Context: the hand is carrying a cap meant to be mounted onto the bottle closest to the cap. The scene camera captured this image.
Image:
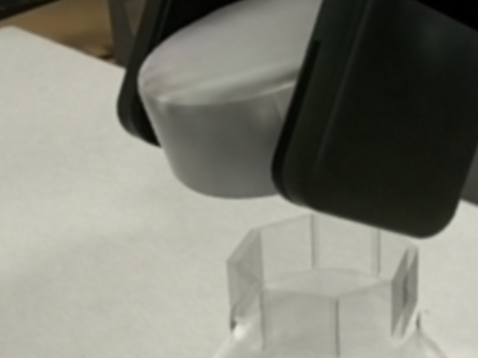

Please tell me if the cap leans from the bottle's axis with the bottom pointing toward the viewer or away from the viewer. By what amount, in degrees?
Away, 5 degrees
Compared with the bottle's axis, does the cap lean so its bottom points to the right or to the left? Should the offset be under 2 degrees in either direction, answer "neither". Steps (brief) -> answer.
Bottom at (294, 132)
10 mm back along its center line: (268, 53)
If it were straight, that would be at (290, 47)
The difference has a component of 21.8 px to the left
At about 9.05 px/mm, that's 21.8 / 9.05 = 2.4 mm
Its back end leans asin(2.4 / 10) = 14° that way, so its bottom points to the right
=> Right
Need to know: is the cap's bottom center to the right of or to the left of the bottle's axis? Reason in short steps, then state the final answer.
Bottom at (294, 132), bottle at (323, 254)
Gap along the axis ≈ 17.0 mm
Pushed straight on, it lands at (299, 261)
Its miss has a component of 23.8 px to the left
Scale that way ≈ 7.99 px/mm
Offset = 23.8 / 7.99 = 3.0 mm
=> Left
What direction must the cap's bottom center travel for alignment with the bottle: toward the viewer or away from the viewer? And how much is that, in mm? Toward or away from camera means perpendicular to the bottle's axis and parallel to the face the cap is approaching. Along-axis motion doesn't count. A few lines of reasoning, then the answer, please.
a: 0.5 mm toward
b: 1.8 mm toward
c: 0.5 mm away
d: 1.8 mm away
Bottom at (294, 132), bottle at (323, 254)
Gap along the axis ≈ 17.0 mm
Pushed straight on, it lands at (299, 261)
Its miss has a component of 6.9 px toward the viewer
Scale that way ≈ 3.78 px/mm
Offset = 6.9 / 3.78 = 1.8 mm
=> d
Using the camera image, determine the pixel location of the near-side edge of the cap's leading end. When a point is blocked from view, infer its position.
(297, 195)
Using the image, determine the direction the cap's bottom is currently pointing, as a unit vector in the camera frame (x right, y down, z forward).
[0.24, 0.77, 0.59]
